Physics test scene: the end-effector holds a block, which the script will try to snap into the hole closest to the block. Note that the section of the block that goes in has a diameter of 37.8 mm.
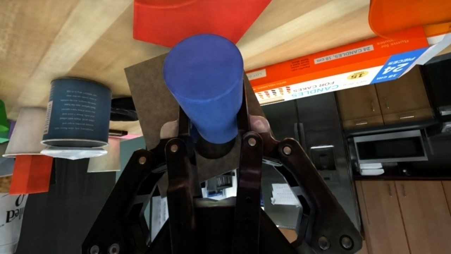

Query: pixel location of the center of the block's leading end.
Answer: (219, 122)
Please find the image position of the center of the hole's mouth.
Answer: (212, 135)
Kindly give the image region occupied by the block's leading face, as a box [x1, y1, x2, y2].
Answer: [197, 102, 241, 144]
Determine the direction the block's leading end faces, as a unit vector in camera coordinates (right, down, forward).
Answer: [0.07, 0.32, 0.95]
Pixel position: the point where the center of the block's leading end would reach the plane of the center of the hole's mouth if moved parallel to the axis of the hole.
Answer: (219, 124)
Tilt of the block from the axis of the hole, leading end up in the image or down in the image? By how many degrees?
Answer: 6° down
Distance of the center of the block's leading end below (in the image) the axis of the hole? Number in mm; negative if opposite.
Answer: -10.3
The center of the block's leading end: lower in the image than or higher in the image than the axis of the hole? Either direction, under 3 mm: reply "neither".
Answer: Higher
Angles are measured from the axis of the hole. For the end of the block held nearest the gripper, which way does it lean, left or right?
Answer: left
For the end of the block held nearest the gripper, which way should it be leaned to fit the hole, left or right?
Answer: right
